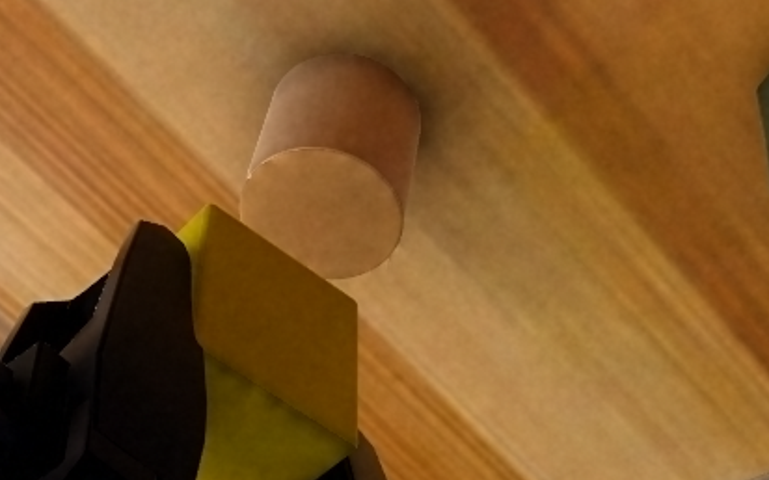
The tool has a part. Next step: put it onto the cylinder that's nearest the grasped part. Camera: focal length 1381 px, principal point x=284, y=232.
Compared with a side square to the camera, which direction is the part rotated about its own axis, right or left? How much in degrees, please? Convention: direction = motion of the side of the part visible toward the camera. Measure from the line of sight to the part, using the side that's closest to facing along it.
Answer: 33.7° right

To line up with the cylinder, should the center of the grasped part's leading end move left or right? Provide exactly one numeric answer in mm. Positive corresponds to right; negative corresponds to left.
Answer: +10.7

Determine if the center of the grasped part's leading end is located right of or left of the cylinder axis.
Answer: Left

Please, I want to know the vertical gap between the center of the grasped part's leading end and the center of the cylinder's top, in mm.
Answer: 35.2

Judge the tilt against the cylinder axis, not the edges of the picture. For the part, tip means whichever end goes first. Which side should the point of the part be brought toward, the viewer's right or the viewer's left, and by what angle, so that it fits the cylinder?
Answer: The viewer's right, 7.3°

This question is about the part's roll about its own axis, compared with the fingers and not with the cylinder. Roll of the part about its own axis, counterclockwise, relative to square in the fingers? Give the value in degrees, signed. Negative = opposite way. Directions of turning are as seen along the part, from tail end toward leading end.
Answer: +10.2

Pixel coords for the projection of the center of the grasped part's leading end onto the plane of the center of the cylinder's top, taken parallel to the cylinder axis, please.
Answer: x=267, y=167

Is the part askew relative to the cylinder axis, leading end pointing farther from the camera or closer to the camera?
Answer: Farther

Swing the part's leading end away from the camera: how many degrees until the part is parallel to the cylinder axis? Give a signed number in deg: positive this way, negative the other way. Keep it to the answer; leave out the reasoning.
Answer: -1.8

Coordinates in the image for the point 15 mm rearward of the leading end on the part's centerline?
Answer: x=214, y=381

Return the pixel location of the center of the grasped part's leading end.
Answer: x=222, y=308

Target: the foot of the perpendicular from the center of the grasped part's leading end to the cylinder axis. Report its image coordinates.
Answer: x=283, y=361

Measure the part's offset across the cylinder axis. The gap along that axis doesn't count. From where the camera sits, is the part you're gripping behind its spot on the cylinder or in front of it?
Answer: In front

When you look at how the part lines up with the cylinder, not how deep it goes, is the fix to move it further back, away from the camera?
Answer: Yes

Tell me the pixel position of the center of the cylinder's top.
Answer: x=320, y=217
